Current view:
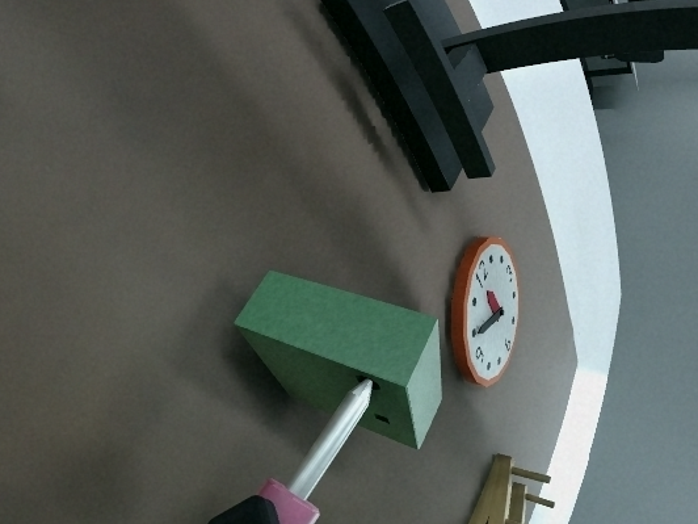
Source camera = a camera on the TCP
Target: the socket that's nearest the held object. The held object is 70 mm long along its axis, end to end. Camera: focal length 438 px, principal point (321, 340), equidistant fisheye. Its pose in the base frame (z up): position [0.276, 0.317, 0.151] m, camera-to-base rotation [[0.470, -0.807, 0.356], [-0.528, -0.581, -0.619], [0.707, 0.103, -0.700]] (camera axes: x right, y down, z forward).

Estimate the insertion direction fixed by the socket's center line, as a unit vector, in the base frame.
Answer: [1.00, 0.00, 0.00]
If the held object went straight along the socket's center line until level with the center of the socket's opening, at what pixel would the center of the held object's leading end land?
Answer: (371, 377)
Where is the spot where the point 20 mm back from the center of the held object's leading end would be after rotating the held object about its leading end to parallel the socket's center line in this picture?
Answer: (340, 435)
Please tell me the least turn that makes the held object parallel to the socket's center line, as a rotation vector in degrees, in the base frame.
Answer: [0, 7, 0]
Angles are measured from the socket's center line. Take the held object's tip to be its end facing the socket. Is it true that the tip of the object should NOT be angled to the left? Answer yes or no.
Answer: no
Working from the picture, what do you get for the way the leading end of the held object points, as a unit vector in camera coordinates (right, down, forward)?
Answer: [0.55, -0.79, 0.27]
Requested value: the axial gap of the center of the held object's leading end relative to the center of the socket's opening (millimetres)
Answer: 1
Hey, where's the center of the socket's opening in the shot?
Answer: (368, 382)
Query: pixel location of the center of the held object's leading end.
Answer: (369, 380)
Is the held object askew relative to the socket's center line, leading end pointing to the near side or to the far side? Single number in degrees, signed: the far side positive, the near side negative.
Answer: -5
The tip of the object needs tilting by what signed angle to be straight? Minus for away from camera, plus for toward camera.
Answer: -5°
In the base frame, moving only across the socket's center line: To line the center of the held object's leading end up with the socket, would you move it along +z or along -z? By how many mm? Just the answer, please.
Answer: 4 mm -z
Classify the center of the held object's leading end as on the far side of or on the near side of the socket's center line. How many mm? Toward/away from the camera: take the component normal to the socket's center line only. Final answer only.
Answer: 6 mm to the near side
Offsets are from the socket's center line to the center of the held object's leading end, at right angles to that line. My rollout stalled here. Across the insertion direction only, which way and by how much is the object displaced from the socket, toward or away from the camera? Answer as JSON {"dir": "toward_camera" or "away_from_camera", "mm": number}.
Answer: {"dir": "toward_camera", "mm": 6}
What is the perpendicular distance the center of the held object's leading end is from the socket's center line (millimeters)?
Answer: 6
